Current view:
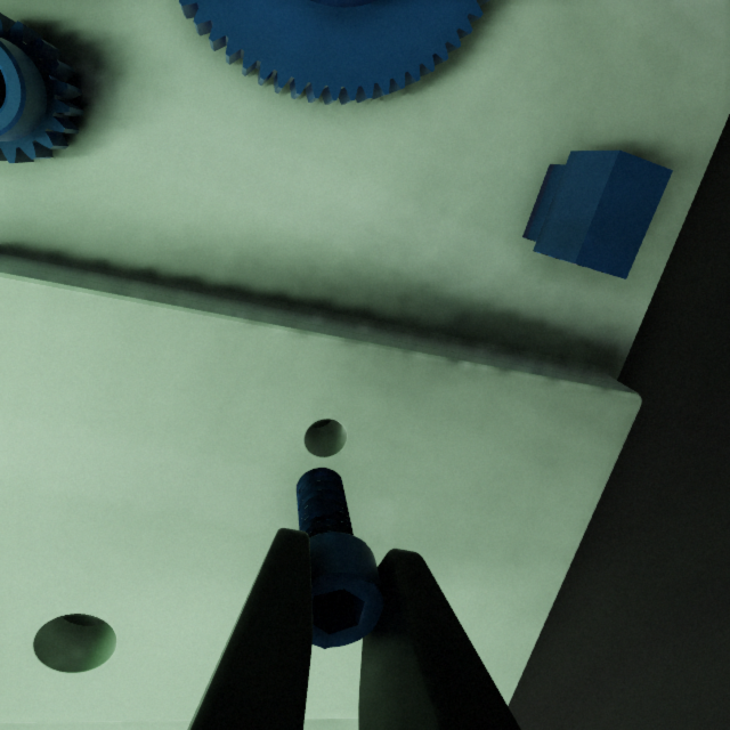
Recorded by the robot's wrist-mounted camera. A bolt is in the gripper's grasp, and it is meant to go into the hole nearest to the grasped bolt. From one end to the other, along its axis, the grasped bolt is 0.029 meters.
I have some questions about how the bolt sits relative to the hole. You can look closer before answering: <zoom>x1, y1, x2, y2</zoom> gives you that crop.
<zoom>160, 330, 460, 630</zoom>
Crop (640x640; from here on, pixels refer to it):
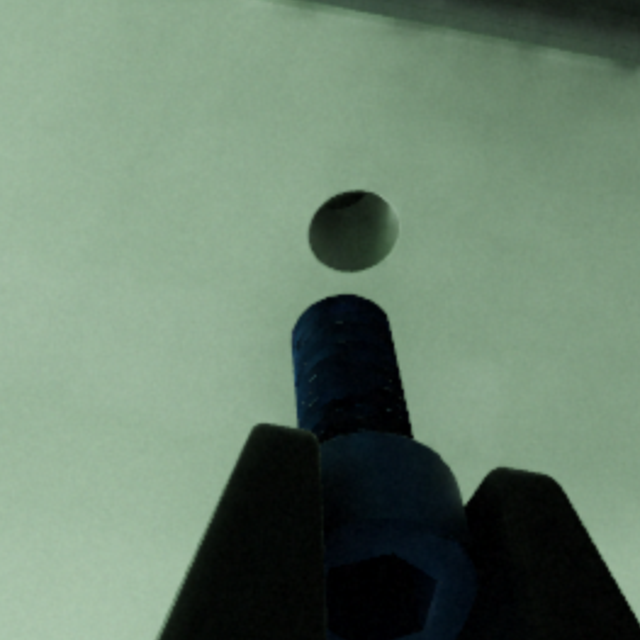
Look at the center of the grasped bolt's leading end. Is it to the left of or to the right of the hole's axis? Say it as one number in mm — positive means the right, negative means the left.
-4
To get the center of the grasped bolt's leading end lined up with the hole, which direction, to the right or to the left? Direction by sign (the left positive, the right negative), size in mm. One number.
-4
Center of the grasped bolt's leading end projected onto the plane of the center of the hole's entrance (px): (309, 208)
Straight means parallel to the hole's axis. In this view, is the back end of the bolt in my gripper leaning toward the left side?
Yes
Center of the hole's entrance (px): (354, 232)
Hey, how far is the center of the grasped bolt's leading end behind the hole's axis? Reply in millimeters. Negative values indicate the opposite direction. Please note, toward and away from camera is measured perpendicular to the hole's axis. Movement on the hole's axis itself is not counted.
-4
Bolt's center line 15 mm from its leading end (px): (356, 454)
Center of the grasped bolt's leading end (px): (340, 332)
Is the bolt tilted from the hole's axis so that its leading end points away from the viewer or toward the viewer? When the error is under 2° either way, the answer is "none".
none
